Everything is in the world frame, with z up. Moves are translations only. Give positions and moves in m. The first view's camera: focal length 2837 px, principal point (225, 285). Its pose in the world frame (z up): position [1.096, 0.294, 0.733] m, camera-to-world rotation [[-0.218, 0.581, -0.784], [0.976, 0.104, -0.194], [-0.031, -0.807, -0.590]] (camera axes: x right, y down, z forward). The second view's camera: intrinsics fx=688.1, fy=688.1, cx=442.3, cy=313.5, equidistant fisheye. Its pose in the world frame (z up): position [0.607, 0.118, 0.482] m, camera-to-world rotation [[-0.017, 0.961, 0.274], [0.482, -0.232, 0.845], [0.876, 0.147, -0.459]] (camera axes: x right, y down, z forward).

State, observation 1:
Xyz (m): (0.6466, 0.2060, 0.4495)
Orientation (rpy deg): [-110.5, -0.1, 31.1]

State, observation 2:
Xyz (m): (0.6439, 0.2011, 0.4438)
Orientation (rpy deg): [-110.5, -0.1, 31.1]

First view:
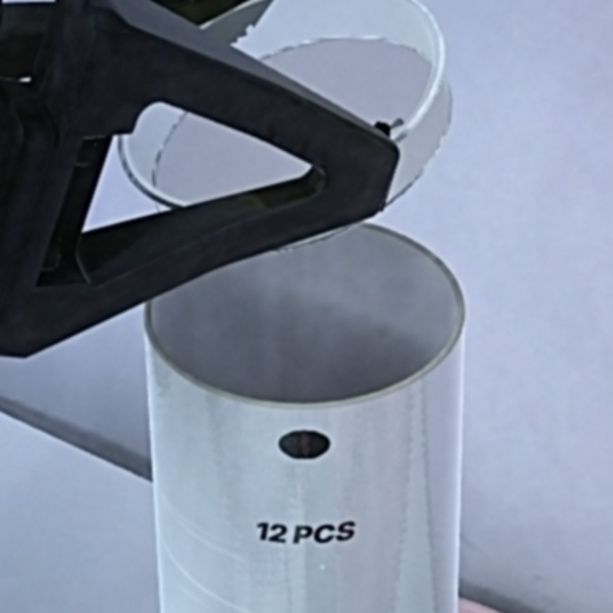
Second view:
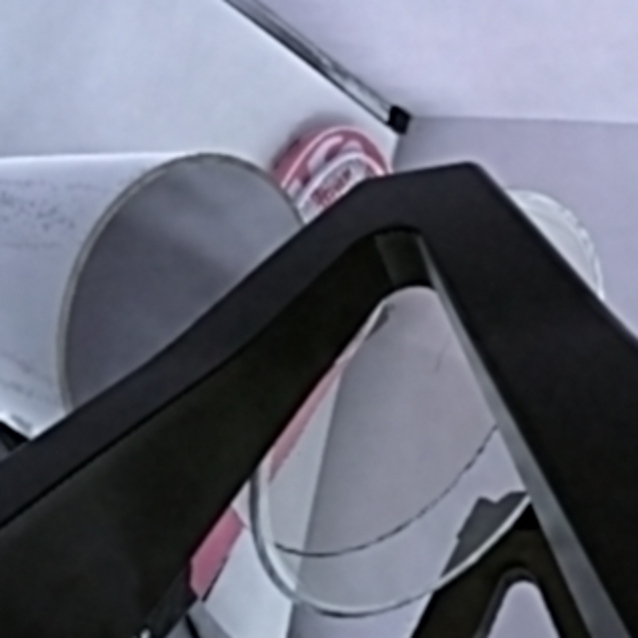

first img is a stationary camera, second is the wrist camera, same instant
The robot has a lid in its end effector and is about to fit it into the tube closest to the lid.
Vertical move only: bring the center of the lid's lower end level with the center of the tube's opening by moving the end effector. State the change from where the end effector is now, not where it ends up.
(0.0000, 0.0000, -0.0403)
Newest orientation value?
[-110.5, -0.1, 31.1]
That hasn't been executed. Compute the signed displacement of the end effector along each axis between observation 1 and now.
(-0.0027, -0.0049, -0.0057)
